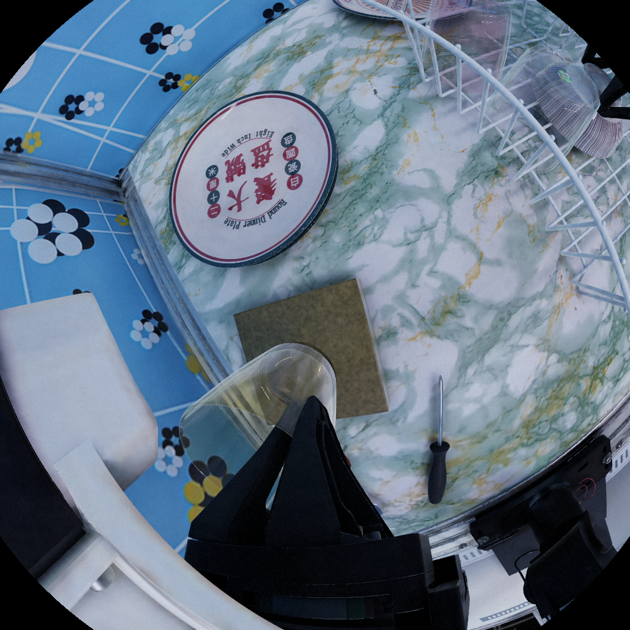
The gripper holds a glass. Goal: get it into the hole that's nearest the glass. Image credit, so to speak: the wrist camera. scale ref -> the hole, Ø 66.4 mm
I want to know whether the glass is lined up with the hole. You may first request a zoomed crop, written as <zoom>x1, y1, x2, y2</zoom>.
<zoom>250, 280, 440, 470</zoom>
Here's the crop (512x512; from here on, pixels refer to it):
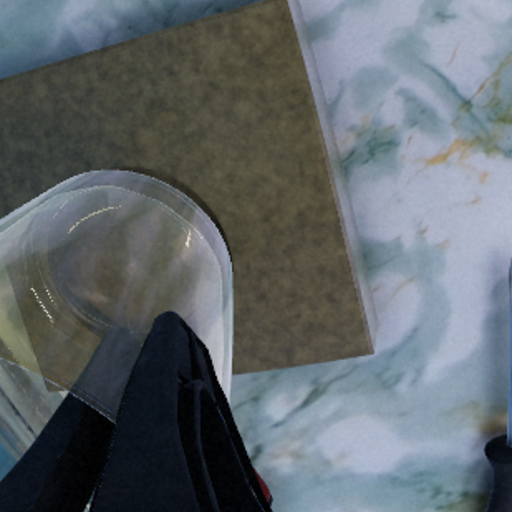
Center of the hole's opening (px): x=135, y=263
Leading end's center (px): x=127, y=264
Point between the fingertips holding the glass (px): x=158, y=345
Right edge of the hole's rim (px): x=232, y=274
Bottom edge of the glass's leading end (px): x=134, y=347
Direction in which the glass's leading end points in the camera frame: [0.22, -0.30, 0.93]
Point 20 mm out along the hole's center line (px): x=112, y=284
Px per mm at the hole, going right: 2.8
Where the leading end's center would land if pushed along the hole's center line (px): x=162, y=233
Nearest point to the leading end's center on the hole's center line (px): x=98, y=297
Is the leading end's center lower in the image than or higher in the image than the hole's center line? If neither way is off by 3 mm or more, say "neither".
Higher
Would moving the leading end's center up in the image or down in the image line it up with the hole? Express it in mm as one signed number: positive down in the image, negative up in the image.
11.6
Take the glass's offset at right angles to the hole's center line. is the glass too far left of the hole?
no
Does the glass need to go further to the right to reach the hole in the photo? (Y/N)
N
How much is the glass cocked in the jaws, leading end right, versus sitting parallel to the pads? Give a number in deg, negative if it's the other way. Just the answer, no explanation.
4
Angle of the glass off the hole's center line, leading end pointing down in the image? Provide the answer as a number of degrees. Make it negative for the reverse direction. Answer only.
-11
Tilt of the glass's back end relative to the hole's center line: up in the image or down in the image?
Down
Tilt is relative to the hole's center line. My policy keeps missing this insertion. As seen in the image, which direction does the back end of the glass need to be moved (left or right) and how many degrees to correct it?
Left, 4 degrees
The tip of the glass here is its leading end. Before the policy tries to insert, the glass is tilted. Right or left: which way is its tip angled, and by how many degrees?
Left, 4 degrees
